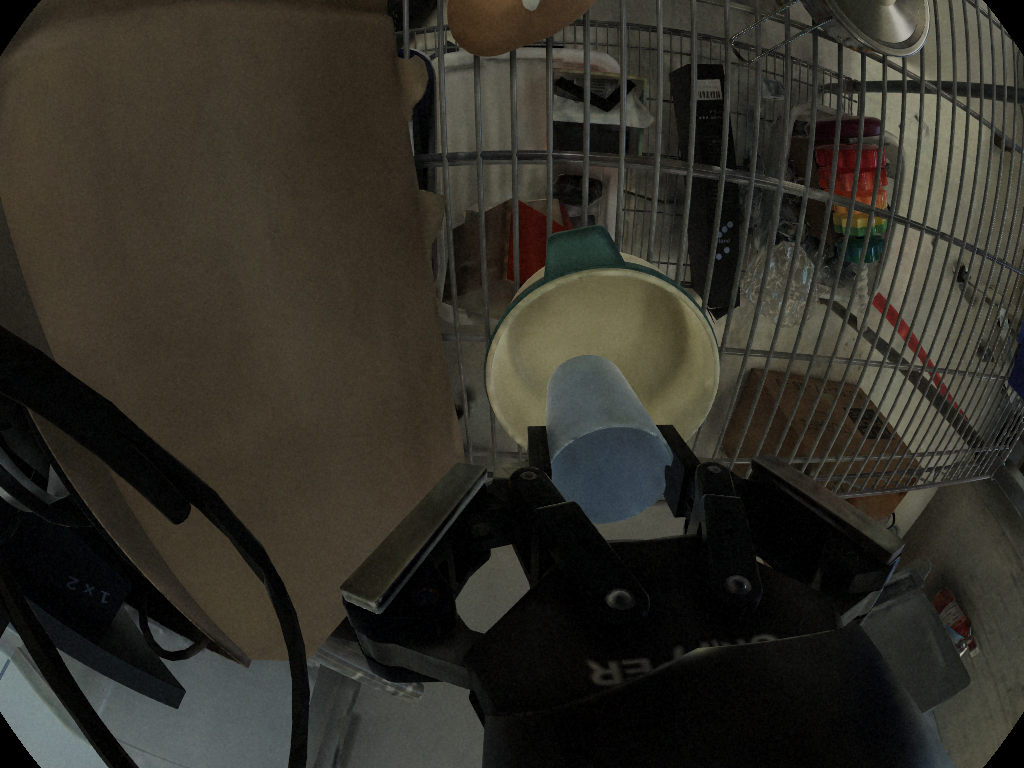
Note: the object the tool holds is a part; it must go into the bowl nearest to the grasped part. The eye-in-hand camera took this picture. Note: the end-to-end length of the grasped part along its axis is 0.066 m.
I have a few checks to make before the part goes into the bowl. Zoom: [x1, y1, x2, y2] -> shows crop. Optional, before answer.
[290, 110, 770, 590]
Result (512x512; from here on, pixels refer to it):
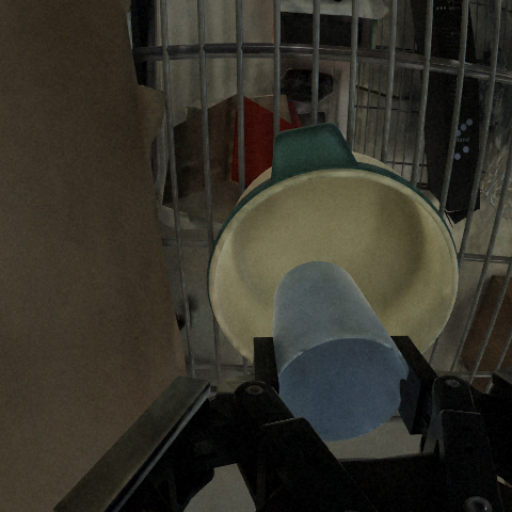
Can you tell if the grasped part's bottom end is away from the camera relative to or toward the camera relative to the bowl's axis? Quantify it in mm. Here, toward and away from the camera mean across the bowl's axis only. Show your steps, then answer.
Leading end at (315, 297), bowl at (336, 296)
Gap along the axis ≈ 8.8 mm
Pushed straight in, it lands at (314, 287)
Its miss has a component of 11.7 px toward the camera
Scale that way ≈ 1.75 px/mm
Offset = 11.7 / 1.75 = 6.7 mm
=> toward, 6.7 mm
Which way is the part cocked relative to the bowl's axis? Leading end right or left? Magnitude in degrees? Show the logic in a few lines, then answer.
Leading end at (315, 297)
50 mm back along its center line: (333, 364)
If it were straight, that would be at (320, 370)
The difference has a component of 13.4 px right
At about 2.68 px/mm, that's 13.4 / 2.68 = 5.0 mm
Its tail end leans asin(5.0 / 50) = 6° that way, so its leading end points left
=> left, 6 degrees
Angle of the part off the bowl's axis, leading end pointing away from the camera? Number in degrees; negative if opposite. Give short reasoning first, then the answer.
Leading end at (315, 297)
50 mm back along its center line: (333, 364)
If it were straight, that would be at (320, 370)
The difference has a component of 3.7 px toward the camera
At about 1.98 px/mm, that's 3.7 / 1.98 = 1.9 mm
Its tail end leans asin(1.9 / 50) = 2° that way, so its leading end points away from the camera
=> +2
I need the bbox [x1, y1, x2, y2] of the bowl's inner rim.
[213, 178, 453, 383]
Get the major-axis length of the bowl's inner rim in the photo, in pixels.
240 px
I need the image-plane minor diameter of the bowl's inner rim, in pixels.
206 px
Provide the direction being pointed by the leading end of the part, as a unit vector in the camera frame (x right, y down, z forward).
[0.01, -0.49, 0.87]
